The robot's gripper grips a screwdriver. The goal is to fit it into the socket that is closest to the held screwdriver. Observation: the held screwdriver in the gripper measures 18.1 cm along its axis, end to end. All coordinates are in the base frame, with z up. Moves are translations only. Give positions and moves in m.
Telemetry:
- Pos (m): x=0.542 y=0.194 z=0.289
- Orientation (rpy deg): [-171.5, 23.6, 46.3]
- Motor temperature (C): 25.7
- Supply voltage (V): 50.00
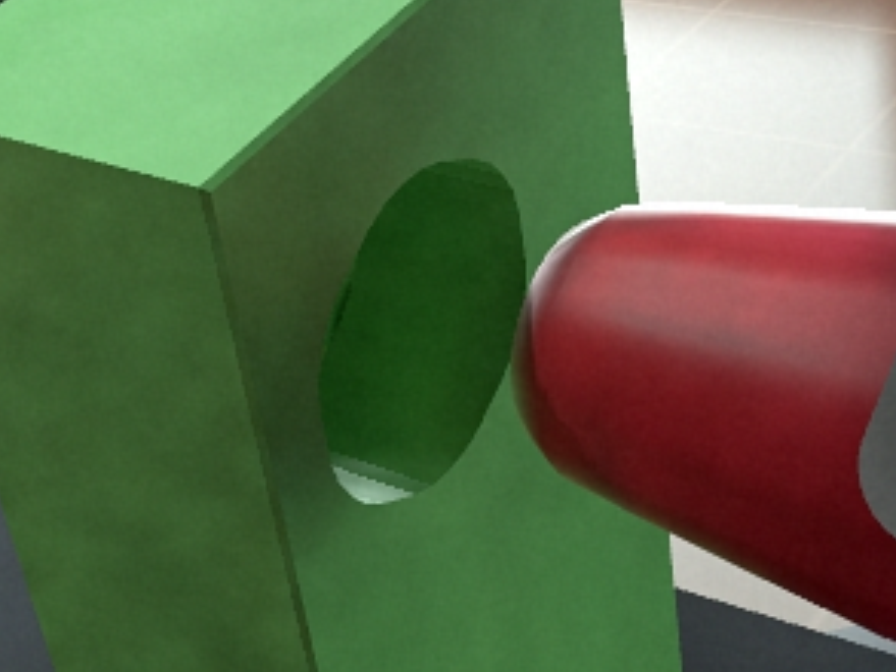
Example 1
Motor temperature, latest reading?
25.7 C

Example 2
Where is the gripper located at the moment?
x=0.542 y=0.194 z=0.289
